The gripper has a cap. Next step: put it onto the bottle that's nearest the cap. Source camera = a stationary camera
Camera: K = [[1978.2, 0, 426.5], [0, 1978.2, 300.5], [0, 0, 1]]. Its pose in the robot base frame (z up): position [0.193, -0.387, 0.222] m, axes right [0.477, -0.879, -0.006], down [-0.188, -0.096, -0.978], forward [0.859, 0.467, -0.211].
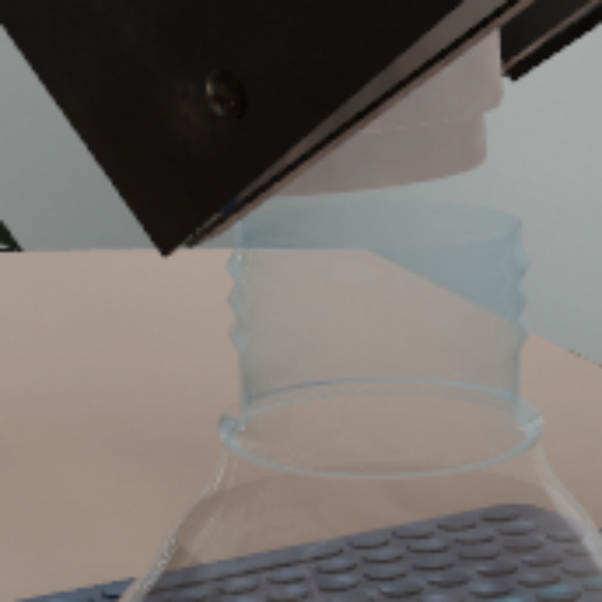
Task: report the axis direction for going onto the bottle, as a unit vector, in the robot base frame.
[0.00, 0.00, -1.00]
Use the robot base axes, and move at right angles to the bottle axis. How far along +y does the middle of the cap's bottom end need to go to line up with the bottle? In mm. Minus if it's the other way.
-0.9
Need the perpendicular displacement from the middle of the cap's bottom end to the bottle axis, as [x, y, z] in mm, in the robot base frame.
[9.3, -0.9, 0.0]
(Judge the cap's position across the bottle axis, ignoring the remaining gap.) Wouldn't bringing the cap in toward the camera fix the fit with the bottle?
No
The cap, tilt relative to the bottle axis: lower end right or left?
Right
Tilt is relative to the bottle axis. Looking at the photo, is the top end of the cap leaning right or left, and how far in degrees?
Left, 3.3°
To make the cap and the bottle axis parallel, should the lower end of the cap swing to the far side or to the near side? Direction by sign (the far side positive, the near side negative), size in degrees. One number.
+1.3
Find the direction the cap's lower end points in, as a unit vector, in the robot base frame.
[0.01, -0.06, -1.00]
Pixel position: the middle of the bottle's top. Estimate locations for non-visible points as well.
(379, 247)
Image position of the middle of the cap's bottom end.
(313, 172)
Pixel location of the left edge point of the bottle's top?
(226, 249)
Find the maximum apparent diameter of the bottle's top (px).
303
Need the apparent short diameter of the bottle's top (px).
56
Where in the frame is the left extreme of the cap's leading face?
(138, 184)
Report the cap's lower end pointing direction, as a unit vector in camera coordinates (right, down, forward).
[0.06, 0.98, 0.19]
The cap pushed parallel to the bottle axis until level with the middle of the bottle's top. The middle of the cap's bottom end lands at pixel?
(314, 264)
